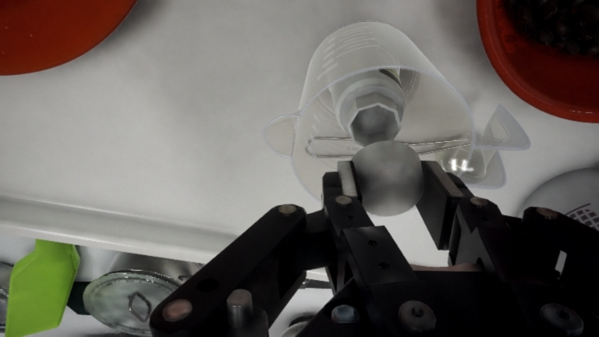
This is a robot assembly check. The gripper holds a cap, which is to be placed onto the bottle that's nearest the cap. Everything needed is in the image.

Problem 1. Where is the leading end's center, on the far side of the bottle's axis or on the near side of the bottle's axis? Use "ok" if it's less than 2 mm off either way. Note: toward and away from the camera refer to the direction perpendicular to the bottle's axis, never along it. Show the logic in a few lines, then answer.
Leading end at (383, 171), bottle at (374, 126)
Gap along the axis ≈ 26.3 mm
Pushed straight on, it lands at (376, 138)
Its miss has a component of 11.7 px to the far side
Scale that way ≈ 1.7 px/mm
Offset = 11.7 / 1.7 = 6.9 mm
Answer: far side

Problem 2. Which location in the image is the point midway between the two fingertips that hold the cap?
(382, 181)

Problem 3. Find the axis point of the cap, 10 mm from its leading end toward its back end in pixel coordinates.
(387, 185)

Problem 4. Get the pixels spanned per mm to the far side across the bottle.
1.7

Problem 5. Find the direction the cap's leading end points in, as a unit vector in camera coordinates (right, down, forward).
[0.03, -0.61, 0.79]

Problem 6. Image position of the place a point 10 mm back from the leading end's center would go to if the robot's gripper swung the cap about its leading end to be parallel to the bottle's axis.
(387, 186)
